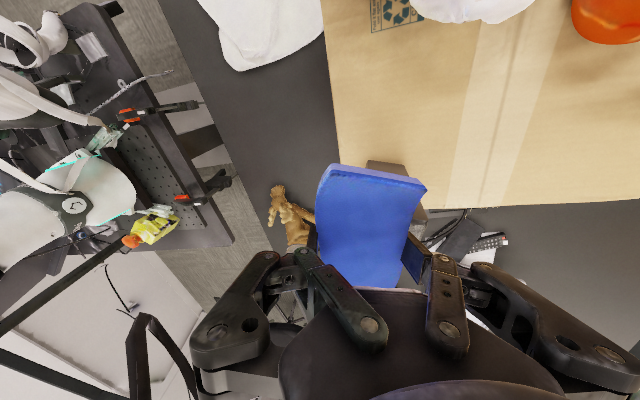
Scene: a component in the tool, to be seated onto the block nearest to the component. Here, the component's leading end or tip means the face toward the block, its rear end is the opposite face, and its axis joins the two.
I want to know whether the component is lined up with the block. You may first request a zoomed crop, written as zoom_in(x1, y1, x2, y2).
zoom_in(270, 130, 480, 340)
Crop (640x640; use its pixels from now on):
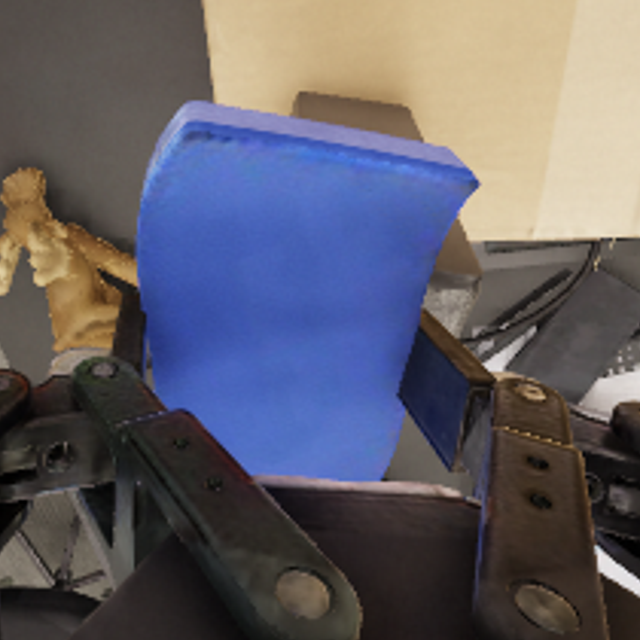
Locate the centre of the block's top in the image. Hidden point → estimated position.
(379, 307)
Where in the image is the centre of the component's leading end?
(268, 311)
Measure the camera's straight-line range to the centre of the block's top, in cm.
19.1 cm
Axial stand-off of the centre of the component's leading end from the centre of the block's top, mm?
11.9 mm
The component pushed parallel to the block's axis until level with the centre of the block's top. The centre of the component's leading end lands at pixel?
(269, 285)
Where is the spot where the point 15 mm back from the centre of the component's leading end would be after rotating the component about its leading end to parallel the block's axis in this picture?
(267, 350)
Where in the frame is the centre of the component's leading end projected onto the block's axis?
(384, 336)
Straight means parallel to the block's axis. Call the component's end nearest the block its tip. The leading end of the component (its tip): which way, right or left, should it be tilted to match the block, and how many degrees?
Right, 9°
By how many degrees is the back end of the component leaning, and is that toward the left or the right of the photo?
9°, toward the right.
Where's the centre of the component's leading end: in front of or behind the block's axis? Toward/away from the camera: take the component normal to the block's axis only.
in front
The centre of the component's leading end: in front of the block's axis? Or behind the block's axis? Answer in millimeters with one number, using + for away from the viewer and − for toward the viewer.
-9.9
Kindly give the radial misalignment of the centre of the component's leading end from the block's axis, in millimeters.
31.3
